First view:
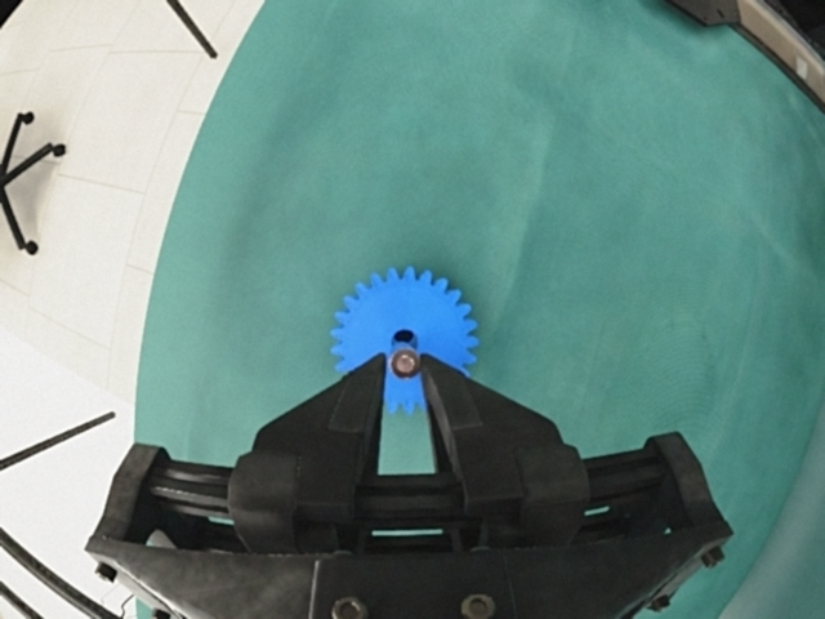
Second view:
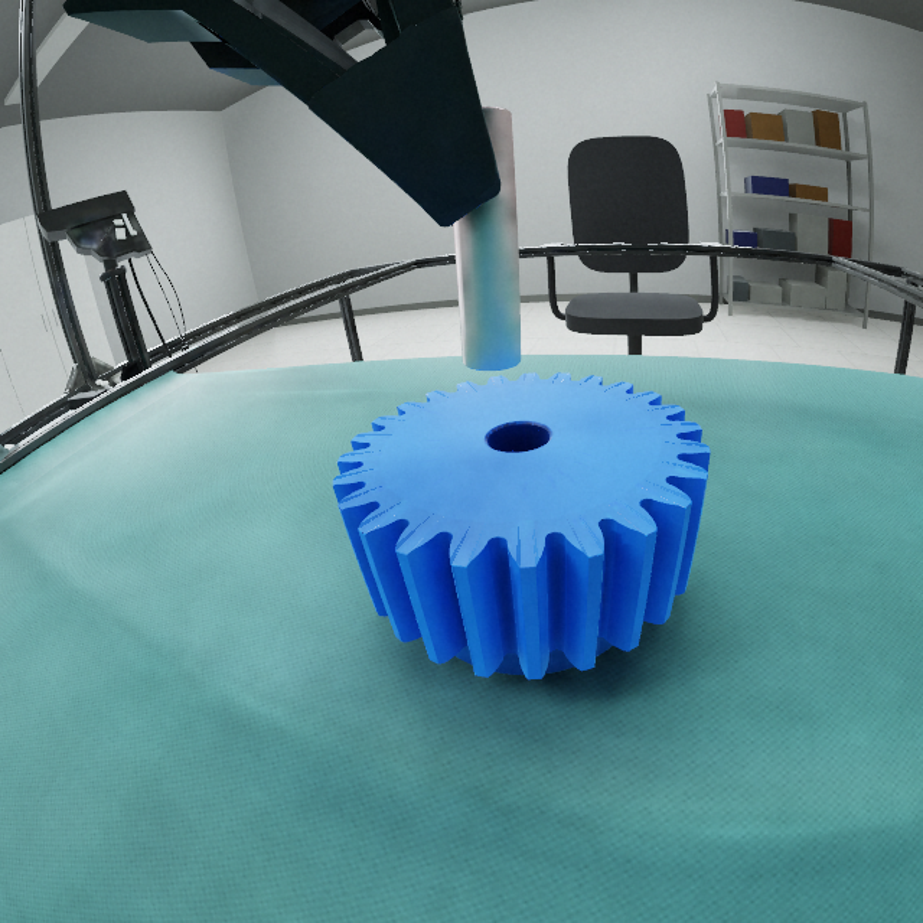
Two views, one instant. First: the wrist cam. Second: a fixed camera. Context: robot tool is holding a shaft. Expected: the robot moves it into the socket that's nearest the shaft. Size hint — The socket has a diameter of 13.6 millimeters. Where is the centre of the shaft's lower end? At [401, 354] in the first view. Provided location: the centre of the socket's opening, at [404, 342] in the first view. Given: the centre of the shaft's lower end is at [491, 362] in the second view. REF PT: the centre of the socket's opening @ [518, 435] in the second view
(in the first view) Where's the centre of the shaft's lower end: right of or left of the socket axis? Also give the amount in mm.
2.0 mm left

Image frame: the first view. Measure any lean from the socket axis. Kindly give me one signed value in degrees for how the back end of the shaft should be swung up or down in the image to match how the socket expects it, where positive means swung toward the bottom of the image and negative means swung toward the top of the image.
+5°

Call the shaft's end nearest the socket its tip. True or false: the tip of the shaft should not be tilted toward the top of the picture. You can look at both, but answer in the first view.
False

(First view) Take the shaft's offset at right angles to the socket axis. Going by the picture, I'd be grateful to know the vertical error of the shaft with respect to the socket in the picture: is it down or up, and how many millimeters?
Down, 3.9 mm
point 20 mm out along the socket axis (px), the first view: [405, 347]
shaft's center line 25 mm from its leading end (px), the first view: [403, 358]
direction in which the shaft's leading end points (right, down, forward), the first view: [-0.05, 0.04, 1.00]
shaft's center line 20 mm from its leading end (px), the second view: [487, 264]
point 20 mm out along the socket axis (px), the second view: [509, 346]
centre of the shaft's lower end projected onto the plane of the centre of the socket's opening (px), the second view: [500, 433]
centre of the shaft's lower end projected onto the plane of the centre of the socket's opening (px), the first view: [401, 349]
